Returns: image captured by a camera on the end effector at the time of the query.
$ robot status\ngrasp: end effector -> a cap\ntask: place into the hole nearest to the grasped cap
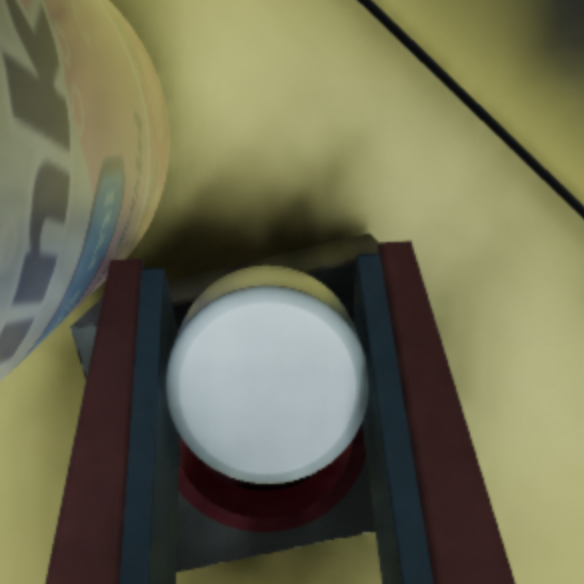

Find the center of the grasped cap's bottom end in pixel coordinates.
(267, 355)
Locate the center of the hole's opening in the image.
(262, 434)
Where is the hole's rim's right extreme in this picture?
(353, 438)
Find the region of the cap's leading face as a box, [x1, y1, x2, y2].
[177, 265, 357, 441]
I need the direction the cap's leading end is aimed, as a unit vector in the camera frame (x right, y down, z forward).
[0.04, -0.20, 0.98]
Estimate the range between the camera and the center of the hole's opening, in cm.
14.9 cm
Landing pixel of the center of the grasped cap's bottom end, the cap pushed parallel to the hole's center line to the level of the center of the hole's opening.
(268, 329)
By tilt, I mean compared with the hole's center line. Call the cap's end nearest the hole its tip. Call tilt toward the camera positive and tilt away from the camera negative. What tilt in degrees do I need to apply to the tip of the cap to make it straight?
+2°
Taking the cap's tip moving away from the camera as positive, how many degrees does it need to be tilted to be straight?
-2°
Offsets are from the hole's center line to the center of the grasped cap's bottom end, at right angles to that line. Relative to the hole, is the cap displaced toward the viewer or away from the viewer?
Toward the viewer
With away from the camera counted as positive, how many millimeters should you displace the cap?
18.4 mm
